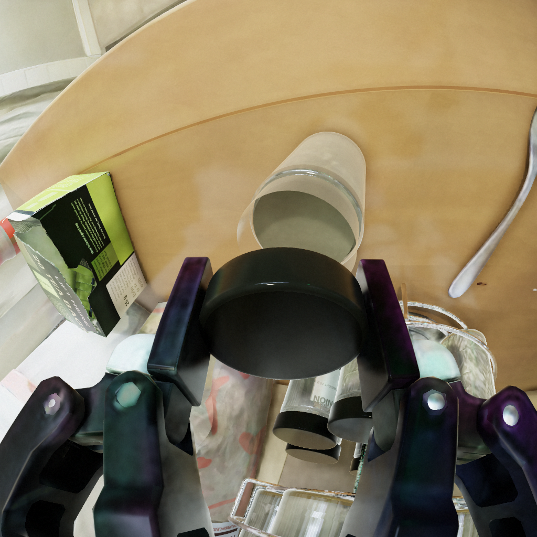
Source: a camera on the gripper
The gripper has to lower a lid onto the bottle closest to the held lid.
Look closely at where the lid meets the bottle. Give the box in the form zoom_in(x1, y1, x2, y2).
zoom_in(130, 80, 400, 350)
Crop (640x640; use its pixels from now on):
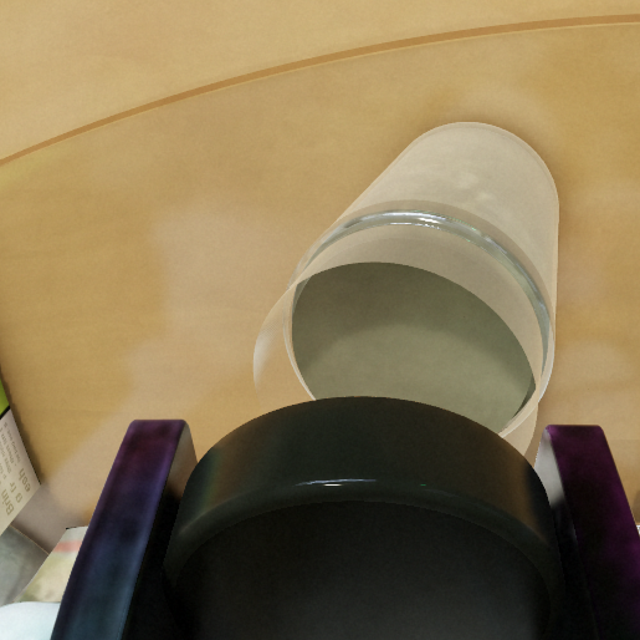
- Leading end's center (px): [365, 542]
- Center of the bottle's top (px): [408, 355]
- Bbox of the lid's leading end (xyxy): [181, 394, 550, 639]
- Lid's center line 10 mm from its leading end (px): [362, 611]
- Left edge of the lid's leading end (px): [181, 503]
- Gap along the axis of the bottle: 0.0301 m
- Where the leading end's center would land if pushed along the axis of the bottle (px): [417, 404]
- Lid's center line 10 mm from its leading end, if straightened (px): [340, 605]
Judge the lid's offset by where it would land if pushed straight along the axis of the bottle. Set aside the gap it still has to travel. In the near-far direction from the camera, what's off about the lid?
It's too far from the camera.
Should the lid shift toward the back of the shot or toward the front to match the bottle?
Toward the front
